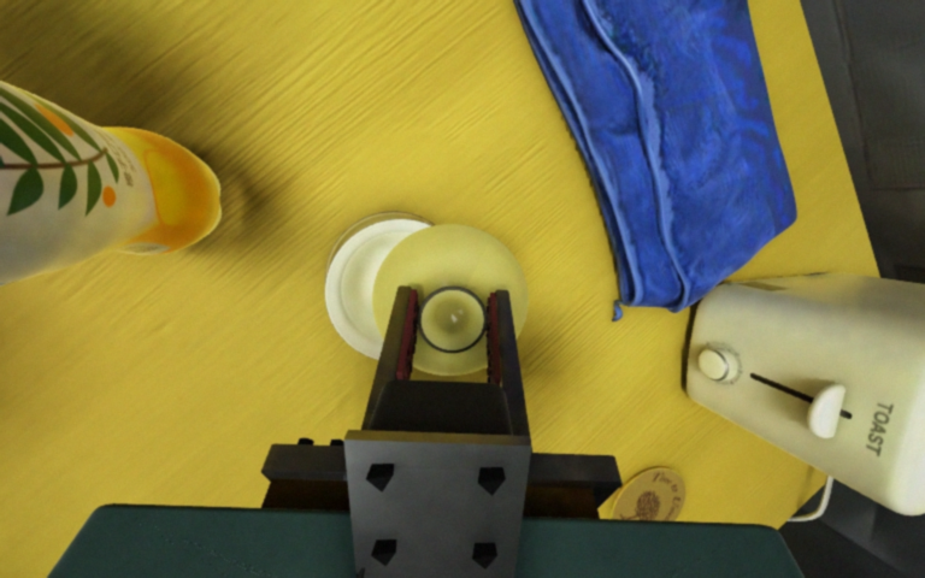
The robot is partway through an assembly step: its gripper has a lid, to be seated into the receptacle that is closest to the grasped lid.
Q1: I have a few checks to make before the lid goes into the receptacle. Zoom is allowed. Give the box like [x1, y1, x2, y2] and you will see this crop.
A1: [290, 100, 600, 410]
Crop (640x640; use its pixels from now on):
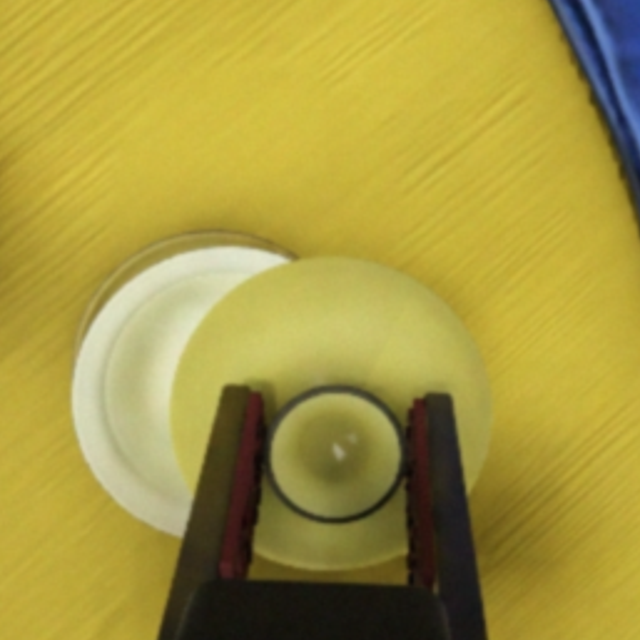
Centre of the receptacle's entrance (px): (233, 400)
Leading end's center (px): (332, 418)
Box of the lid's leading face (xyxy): [170, 256, 490, 568]
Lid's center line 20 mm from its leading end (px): (334, 441)
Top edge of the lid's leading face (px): (331, 256)
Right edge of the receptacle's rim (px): (374, 392)
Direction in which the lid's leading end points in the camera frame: [-0.05, -0.20, 0.98]
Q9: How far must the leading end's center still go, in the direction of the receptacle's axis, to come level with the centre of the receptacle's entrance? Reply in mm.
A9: Hard to tell from nearly end-on: about 43 to 66 mm. A look from the side would help.
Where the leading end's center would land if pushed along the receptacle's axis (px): (293, 376)
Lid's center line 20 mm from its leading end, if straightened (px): (354, 442)
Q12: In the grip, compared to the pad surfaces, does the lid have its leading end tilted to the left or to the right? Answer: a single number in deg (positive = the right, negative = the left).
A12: -3
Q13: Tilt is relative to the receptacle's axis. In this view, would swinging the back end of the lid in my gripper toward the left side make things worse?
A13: Yes
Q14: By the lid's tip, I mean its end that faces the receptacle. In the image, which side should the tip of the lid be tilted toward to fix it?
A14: Left
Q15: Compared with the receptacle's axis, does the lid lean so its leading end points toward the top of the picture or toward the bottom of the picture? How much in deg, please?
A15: 1° down
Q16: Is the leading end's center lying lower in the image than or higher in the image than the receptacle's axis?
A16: Higher
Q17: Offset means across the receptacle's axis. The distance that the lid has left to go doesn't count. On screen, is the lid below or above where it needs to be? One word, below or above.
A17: above
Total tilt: 12°
